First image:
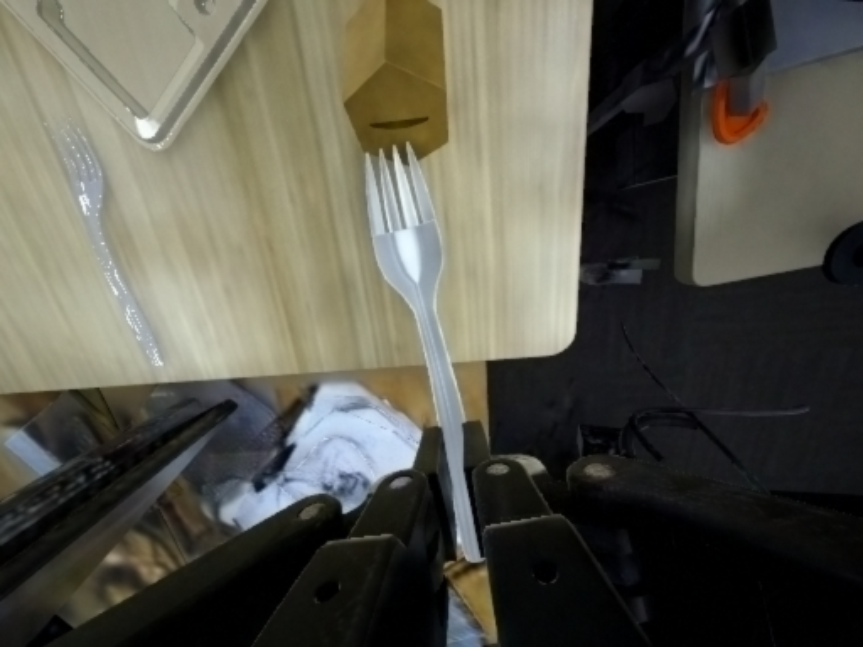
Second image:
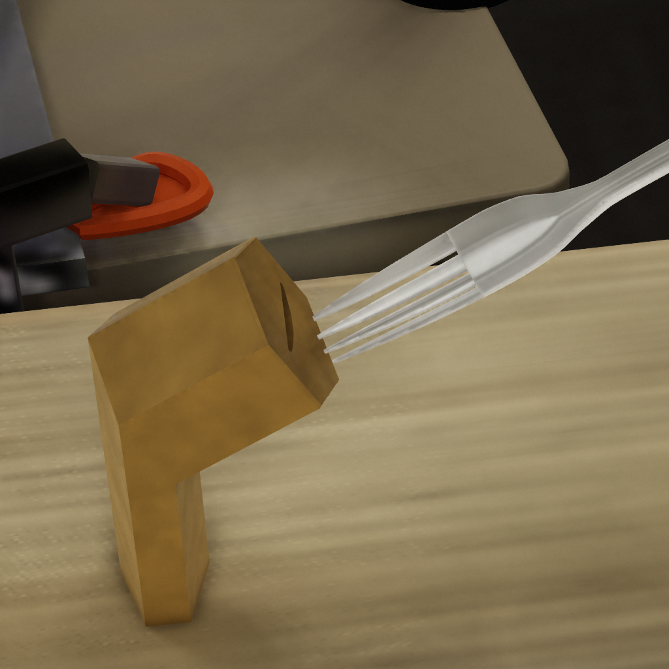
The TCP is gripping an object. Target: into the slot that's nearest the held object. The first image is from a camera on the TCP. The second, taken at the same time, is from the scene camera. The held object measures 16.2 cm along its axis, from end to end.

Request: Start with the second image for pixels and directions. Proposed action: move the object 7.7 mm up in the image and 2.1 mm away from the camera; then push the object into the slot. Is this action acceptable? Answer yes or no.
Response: No. Tilt the object's rear end 13° toward the camera, pivoting on its leading end. Then make that move, and slide it straight in.
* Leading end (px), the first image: (387, 146)
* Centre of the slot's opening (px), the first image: (399, 124)
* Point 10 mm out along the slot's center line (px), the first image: (399, 145)
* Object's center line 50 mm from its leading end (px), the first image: (412, 263)
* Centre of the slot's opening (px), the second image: (288, 320)
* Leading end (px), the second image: (320, 343)
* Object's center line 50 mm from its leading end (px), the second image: (525, 236)
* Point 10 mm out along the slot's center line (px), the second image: (327, 299)
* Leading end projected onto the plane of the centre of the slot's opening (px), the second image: (302, 352)
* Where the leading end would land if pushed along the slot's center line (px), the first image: (387, 137)
